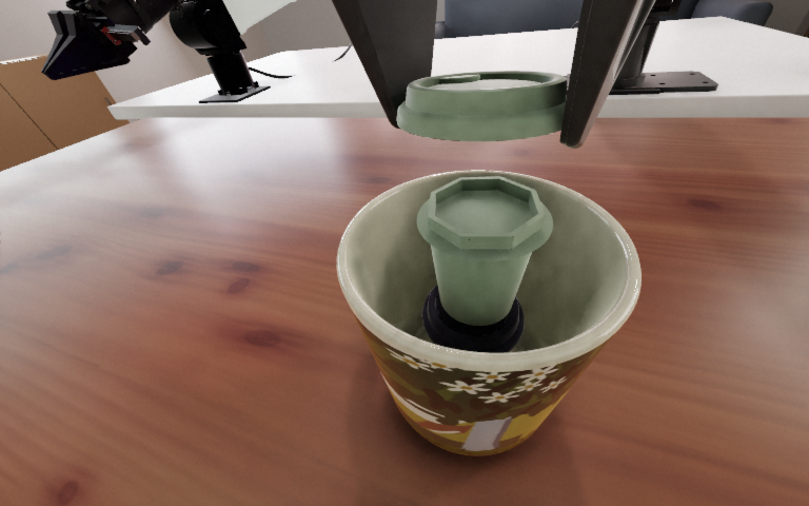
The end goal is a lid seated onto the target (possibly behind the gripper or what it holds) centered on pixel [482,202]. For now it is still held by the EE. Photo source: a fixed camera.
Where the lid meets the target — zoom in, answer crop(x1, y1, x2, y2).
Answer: crop(380, 30, 670, 320)
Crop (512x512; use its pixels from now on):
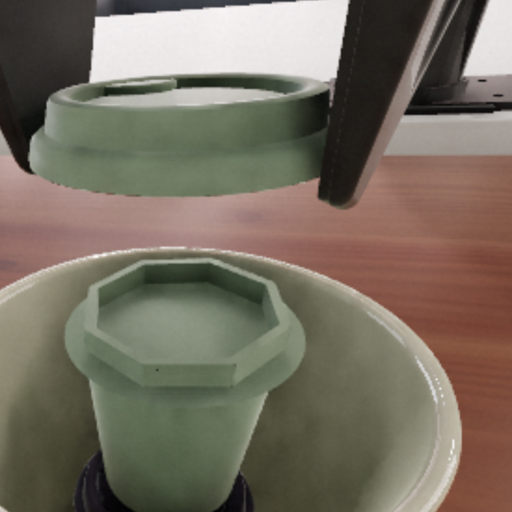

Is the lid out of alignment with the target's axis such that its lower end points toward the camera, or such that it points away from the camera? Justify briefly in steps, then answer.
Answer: If it were straight, the lid would be seen about 72° from end-on
It's seen about 78° from end-on
Its upper end leans 78 - 72 = 6° away from the camera, so its lower end points toward the camera
Answer: toward

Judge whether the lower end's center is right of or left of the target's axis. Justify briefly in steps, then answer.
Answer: Lower end at (176,155), target at (181,304)
Gap along the axis ≈ 21.5 mm
Pushed straight on, it lands at (167,305)
Its miss has a component of 13.8 px left
Scale that way ≈ 6.9 px/mm
Offset = 13.8 / 6.9 = 2.0 mm
Answer: left

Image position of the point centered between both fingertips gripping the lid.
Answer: (179,188)

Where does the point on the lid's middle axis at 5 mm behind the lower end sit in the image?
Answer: (180,109)

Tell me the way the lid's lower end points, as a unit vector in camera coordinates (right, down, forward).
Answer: [0.06, 0.81, 0.58]
